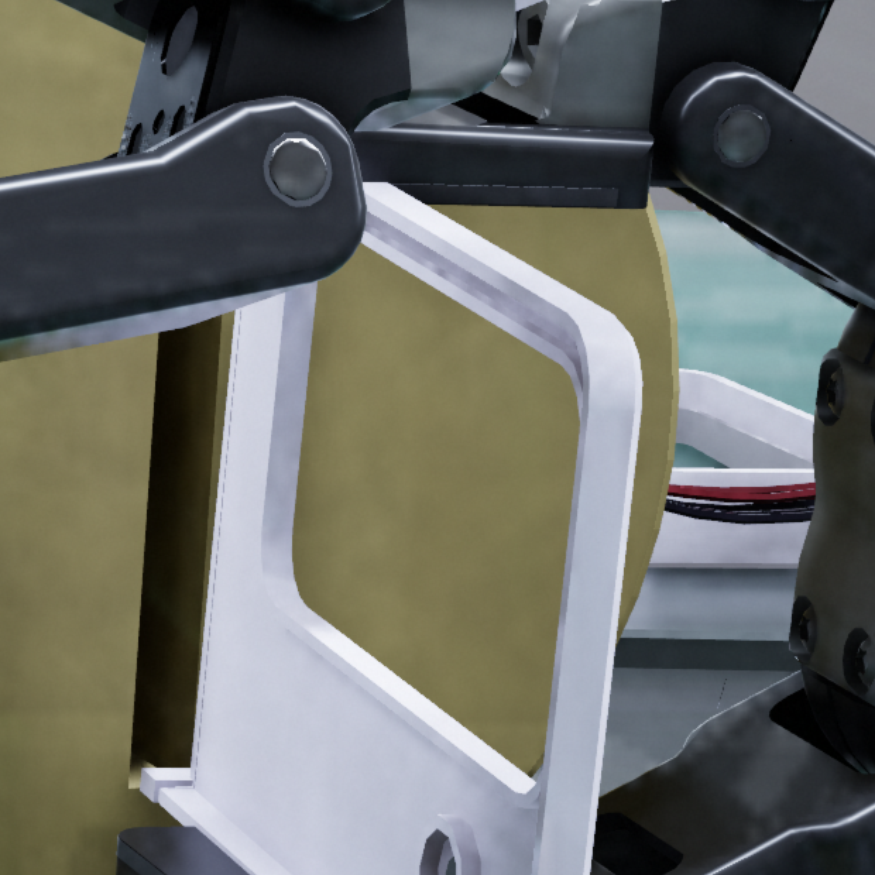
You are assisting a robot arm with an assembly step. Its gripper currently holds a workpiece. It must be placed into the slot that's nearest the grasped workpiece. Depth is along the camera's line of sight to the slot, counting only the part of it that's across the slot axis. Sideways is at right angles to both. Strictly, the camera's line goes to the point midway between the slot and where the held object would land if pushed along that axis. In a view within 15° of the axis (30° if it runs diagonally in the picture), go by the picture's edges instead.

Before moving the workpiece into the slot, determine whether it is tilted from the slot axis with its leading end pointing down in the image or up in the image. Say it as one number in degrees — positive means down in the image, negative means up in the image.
-3

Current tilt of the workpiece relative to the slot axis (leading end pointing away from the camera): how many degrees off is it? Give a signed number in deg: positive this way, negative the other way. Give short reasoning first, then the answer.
If it were straight, the workpiece would be seen about 28° from end-on
It's seen about 23° from end-on
Its tail end leans 28 - 23 = 5° towards the camera, so its leading end points away from the camera
Answer: 5

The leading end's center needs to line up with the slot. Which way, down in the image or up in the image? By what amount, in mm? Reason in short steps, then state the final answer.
Leading end at (197, 450), slot at (182, 441)
Gap along the axis ≈ 3.1 mm
Pushed straight in, it lands at (184, 443)
Its miss has a component of 0.4 px down in the image
Scale that way ≈ 10.59 px/mm
Offset = 0.4 / 10.59 = 0.0 mm
Answer: 0.0 mm

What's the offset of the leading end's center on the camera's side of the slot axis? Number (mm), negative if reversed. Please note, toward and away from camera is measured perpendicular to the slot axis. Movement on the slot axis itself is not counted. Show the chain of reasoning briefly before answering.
Leading end at (197, 450), slot at (182, 441)
Gap along the axis ≈ 3.1 mm
Pushed straight in, it lands at (184, 443)
Its miss has a component of 2.4 px away from the camera
Scale that way ≈ 9.36 px/mm
Offset = 2.4 / 9.36 = 0.3 mm
Answer: -0.3

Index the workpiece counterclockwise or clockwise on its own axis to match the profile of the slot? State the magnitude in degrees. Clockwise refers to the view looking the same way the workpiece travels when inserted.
Counterclockwise, 1°
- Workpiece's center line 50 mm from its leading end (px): (376, 581)
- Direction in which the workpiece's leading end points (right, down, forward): [-0.30, -0.24, 0.92]
